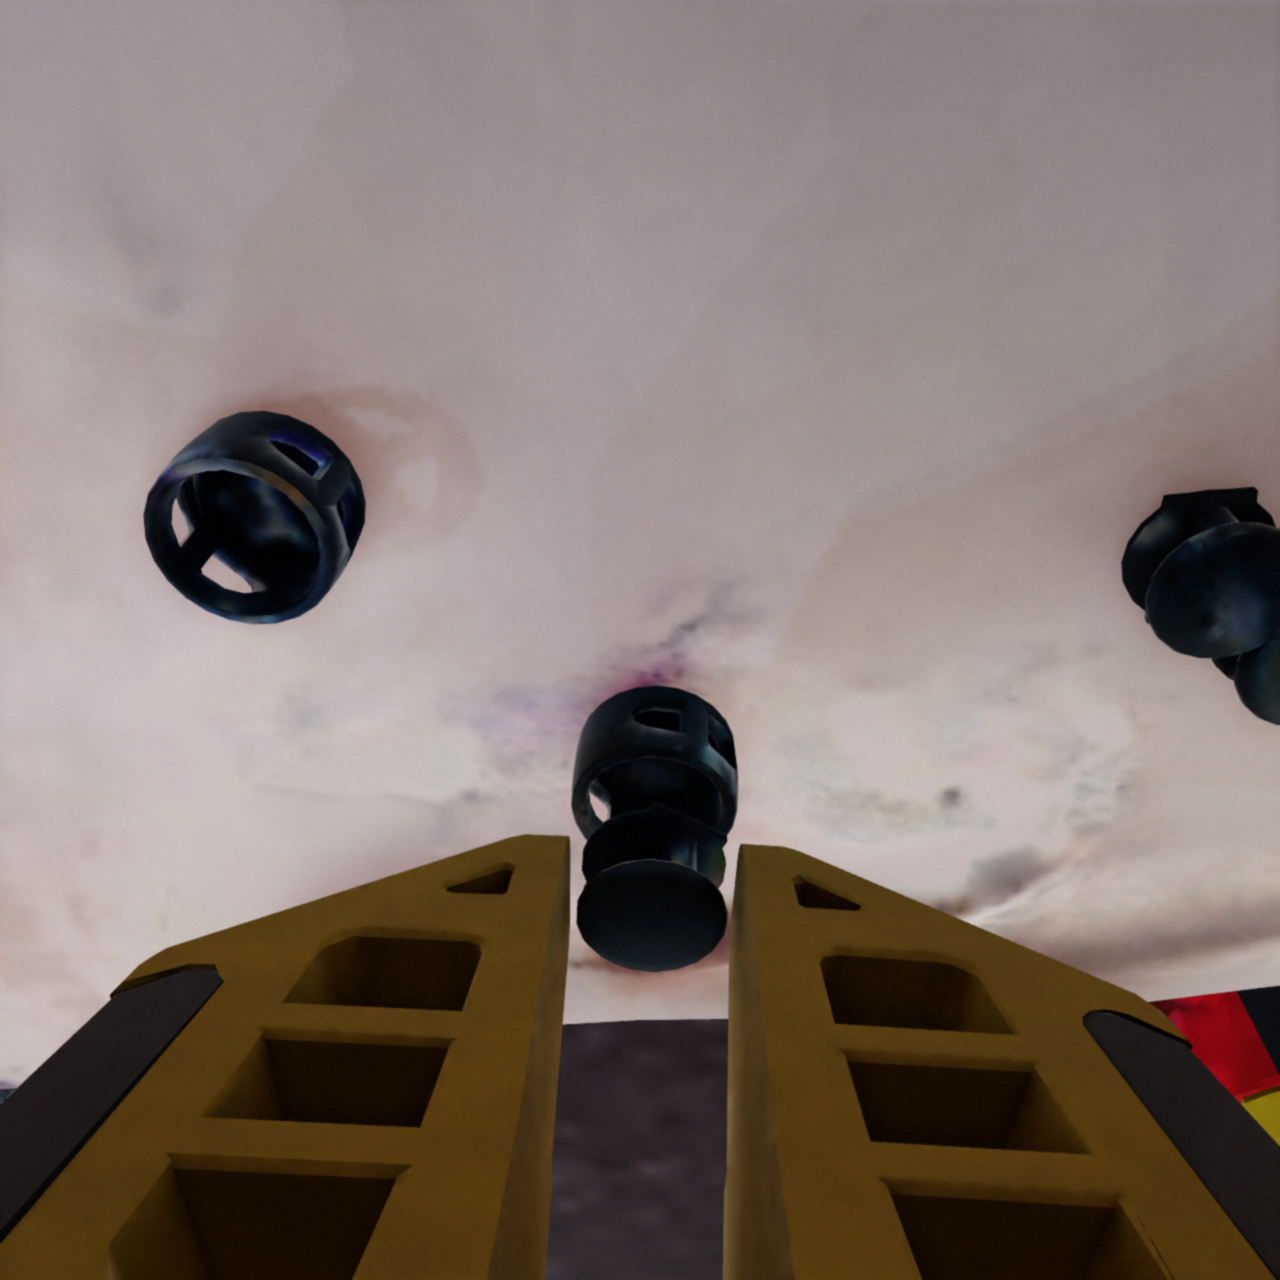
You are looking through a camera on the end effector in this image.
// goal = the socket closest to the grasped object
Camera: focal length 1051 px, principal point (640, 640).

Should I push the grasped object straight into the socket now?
Yes. It's lined up and straight, so slide it straight in.
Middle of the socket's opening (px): (653, 812)
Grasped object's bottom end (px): (653, 859)
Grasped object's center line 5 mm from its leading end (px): (652, 901)
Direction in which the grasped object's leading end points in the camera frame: [0.04, -0.57, 0.82]
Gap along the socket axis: 6.4 mm
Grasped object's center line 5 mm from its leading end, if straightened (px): (651, 901)
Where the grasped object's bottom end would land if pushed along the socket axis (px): (656, 812)
